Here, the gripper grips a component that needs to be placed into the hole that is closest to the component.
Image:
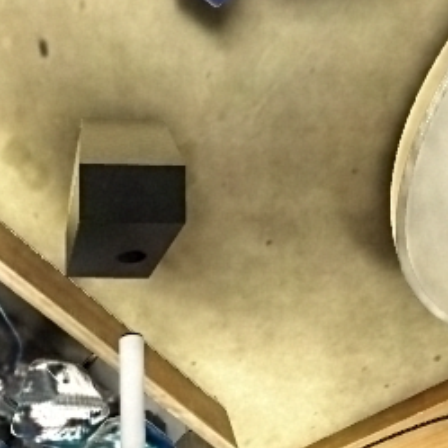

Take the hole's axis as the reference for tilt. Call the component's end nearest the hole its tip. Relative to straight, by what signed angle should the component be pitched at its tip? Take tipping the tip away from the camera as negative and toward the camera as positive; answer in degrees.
+7.6°

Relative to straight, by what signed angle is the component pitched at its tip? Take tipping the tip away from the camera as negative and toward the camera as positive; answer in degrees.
-7.6°

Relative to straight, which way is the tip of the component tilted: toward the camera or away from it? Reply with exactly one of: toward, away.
away
